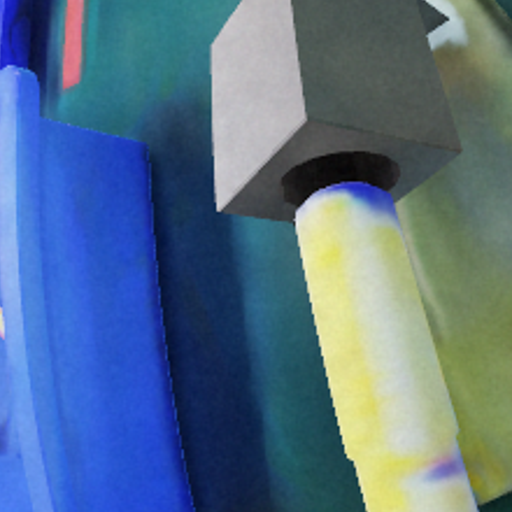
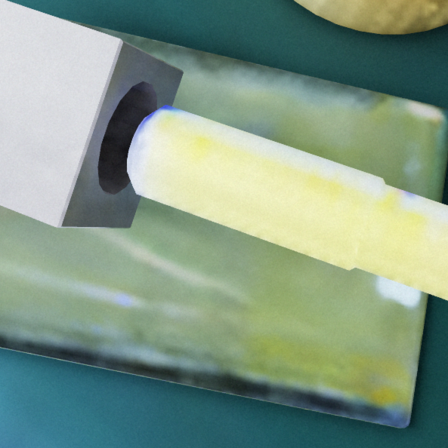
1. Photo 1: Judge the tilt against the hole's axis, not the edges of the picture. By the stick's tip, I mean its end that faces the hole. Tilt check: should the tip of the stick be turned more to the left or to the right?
right
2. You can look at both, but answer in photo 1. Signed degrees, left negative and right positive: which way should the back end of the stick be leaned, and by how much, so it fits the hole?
-3°
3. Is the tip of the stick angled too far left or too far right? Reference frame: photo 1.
Too far left
